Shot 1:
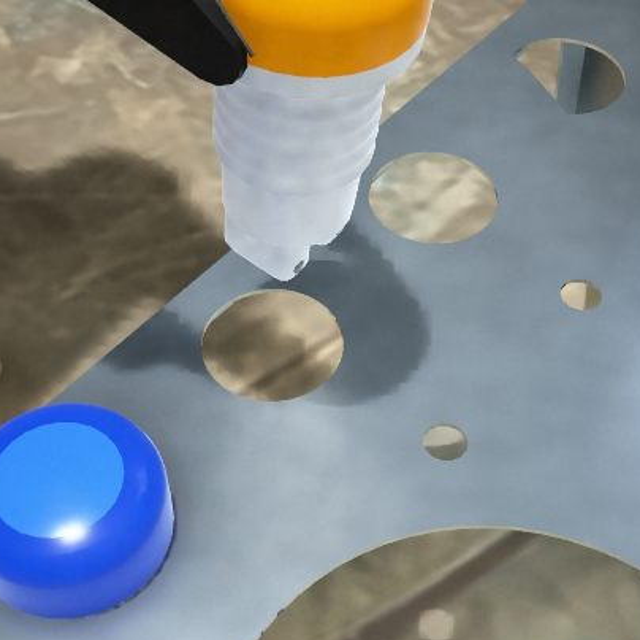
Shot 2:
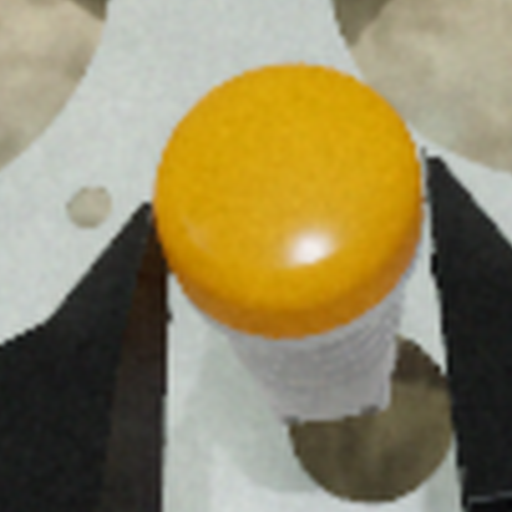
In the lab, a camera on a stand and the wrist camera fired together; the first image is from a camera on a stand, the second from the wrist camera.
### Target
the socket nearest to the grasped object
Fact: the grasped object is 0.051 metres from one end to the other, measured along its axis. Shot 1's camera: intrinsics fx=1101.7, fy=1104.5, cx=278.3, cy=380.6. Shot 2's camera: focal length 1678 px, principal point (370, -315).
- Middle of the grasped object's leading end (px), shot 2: (329, 376)
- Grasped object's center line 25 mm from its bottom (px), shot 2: (308, 280)
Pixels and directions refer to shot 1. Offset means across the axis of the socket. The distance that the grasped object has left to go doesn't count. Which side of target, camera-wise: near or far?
Far.
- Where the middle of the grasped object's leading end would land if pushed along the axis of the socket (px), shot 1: (285, 323)
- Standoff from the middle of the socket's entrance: 18.3 mm
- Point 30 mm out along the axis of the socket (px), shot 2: (358, 330)
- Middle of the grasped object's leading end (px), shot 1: (283, 240)
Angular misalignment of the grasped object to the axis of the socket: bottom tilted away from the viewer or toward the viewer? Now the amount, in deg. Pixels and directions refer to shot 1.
Away, 2.2°
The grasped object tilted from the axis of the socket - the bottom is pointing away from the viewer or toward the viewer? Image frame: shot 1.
Away
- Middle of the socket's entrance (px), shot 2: (371, 414)
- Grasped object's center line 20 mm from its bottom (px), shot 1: (294, 134)
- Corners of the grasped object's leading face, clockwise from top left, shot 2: (270, 336), (382, 323), (390, 417), (274, 431)
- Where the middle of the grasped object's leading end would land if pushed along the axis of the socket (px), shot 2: (338, 424)
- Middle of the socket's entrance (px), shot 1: (272, 343)
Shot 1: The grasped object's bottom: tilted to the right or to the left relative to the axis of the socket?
Left
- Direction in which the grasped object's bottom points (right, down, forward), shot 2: [0.08, 0.71, 0.70]
